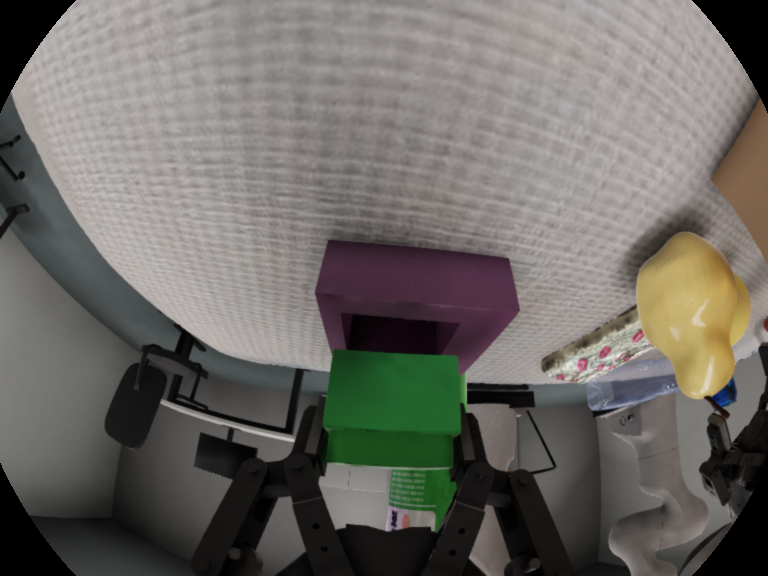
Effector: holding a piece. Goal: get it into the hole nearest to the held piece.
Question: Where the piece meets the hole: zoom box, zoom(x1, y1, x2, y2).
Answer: zoom(320, 270, 550, 500)
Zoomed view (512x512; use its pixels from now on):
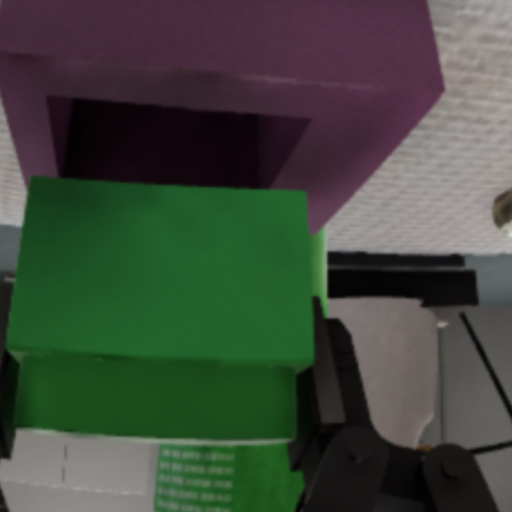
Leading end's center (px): (162, 232)
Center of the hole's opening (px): (169, 160)
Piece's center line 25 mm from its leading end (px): (157, 327)
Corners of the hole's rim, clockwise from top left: (45, 94), (312, 118), (258, 205), (60, 188)
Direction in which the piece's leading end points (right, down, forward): [0.06, -0.79, 0.61]
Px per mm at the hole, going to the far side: 1.5
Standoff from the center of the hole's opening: 20.6 mm
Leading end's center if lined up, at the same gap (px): (164, 232)
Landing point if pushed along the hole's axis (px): (166, 159)
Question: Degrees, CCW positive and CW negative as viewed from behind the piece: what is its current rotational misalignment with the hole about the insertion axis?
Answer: 2°
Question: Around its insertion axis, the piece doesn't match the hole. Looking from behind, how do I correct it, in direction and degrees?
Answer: Clockwise by 2°
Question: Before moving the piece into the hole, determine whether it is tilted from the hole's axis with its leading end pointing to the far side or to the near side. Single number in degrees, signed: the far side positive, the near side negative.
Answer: 3
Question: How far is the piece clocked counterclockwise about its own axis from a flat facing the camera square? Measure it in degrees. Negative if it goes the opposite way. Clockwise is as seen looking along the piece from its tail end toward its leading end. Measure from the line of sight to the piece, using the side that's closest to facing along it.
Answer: -2
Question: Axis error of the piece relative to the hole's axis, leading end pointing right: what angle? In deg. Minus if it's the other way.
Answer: -1
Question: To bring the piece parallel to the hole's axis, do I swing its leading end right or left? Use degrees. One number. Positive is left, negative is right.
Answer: -1
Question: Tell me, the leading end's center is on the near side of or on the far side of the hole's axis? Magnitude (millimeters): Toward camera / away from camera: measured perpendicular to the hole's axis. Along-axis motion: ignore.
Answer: 0.2 mm to the near side
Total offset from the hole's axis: 0.7 mm
